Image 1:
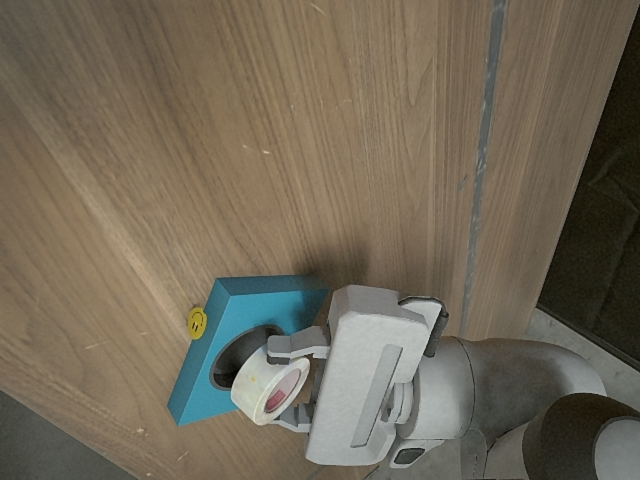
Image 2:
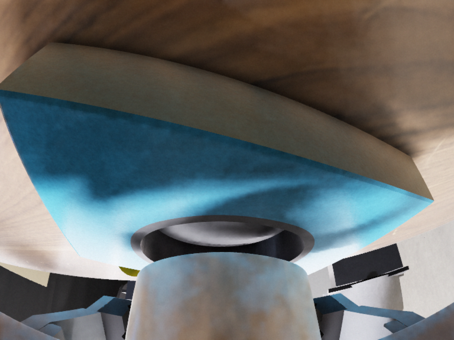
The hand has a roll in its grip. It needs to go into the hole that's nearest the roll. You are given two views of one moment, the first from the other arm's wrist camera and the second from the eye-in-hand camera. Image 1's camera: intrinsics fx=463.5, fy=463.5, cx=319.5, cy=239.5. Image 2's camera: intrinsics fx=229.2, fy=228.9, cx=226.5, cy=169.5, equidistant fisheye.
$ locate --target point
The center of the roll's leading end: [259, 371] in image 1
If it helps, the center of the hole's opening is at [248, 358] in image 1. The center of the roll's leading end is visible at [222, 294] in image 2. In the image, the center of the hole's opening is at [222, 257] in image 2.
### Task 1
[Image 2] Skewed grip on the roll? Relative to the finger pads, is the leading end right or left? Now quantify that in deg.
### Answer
0°
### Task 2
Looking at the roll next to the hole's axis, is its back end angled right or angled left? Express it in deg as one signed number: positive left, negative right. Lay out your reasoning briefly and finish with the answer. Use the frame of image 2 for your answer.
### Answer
Leading end at [222, 294]
10 mm back along its center line: [222, 317]
If it were straight, that would be at [222, 318]
The difference has a component of 0.4 px right
At about 2.66 px/mm, that's 0.4 / 2.66 = 0.2 mm
Its back end leans asin(0.2 / 10) = 1° that way, so its leading end points left
Answer: -1
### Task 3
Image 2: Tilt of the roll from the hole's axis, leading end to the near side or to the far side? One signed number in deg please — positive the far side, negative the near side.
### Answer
13
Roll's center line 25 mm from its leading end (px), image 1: [280, 389]
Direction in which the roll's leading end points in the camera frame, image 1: [-0.75, -0.47, 0.45]
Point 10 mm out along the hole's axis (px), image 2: [222, 279]
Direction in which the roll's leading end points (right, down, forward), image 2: [-0.03, -0.61, 0.79]
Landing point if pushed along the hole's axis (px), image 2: [221, 256]
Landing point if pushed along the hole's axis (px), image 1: [249, 358]
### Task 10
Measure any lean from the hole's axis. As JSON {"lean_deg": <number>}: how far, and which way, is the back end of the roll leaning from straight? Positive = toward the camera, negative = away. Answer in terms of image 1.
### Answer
{"lean_deg": -6}
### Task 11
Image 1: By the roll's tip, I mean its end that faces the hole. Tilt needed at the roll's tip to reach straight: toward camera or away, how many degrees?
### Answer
Away, 6°
